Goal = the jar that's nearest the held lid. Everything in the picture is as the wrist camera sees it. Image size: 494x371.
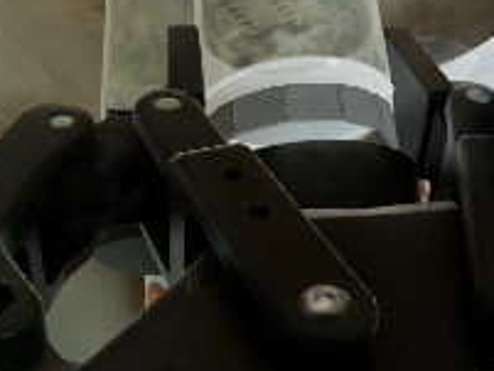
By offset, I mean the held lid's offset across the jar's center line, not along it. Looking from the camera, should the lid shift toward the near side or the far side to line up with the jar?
Far side
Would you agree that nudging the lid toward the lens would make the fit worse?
Yes
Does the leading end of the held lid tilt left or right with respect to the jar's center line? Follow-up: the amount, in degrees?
0°
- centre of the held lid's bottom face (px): [302, 190]
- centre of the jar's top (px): [300, 162]
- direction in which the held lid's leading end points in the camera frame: [-0.01, -0.81, 0.58]
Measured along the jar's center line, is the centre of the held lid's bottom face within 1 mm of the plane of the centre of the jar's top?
no
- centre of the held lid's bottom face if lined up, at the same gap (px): [304, 195]
